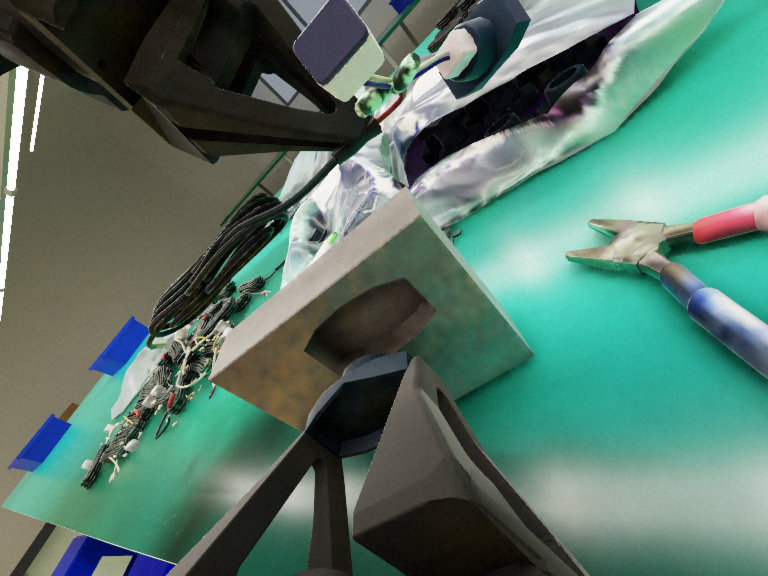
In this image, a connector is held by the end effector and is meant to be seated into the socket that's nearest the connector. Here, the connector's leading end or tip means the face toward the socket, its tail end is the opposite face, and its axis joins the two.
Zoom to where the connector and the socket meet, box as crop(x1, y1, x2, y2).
crop(250, 210, 500, 460)
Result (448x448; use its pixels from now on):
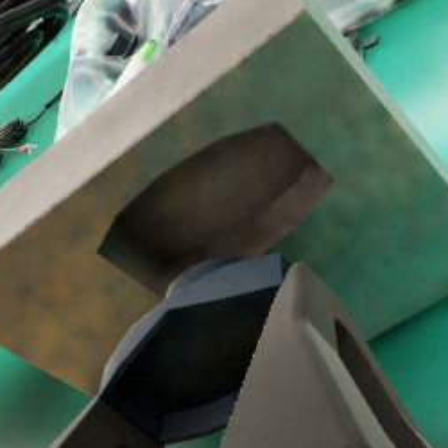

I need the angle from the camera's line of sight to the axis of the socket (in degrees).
41

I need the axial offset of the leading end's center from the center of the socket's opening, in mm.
7

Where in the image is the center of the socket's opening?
(213, 217)

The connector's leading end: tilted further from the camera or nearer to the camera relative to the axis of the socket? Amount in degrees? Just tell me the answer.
7° further

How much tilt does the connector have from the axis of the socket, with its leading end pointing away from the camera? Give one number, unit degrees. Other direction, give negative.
+7

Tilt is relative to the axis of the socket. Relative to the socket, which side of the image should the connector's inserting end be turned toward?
Left

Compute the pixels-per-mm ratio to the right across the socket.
4.3

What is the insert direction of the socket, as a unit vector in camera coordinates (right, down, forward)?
[-0.09, -0.56, 0.83]

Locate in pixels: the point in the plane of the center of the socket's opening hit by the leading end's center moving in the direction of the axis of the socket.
(217, 274)

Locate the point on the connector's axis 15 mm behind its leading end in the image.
(216, 341)

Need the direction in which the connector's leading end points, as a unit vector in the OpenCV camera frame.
[0.01, -0.45, 0.89]

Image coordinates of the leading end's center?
(219, 295)

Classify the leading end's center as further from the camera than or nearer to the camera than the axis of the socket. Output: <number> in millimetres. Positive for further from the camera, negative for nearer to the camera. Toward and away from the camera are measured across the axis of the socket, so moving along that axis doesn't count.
+19
